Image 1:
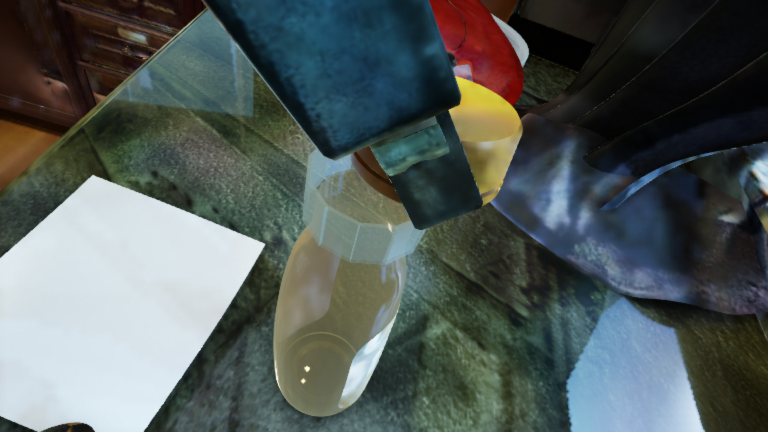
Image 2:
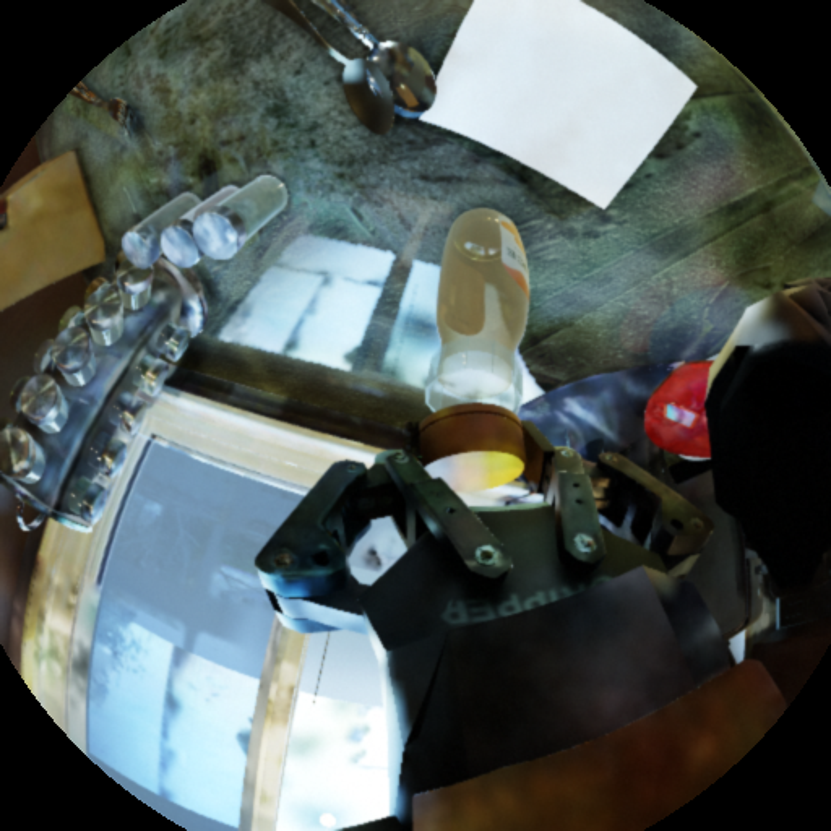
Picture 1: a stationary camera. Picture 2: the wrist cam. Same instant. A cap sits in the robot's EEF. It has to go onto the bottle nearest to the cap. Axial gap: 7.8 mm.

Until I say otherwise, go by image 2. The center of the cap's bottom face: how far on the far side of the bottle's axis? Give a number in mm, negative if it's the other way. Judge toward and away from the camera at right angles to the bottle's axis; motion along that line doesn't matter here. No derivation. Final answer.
16
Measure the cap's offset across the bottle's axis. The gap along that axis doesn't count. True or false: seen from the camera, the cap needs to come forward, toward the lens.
True
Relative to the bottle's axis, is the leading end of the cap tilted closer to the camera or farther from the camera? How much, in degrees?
Farther, 1°
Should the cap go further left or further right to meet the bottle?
right
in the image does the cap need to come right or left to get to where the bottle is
right
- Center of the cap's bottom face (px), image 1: (424, 163)
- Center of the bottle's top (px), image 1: (375, 175)
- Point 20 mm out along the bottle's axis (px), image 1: (387, 130)
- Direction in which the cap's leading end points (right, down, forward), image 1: [-0.17, 0.77, 0.62]
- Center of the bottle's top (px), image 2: (473, 401)
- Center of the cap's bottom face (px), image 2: (468, 432)
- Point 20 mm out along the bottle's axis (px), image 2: (470, 437)
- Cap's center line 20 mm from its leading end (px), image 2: (472, 467)
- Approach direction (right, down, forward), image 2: [0.17, -0.83, 0.53]
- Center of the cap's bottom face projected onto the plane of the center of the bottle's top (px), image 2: (469, 419)
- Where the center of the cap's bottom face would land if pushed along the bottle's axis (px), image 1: (418, 180)
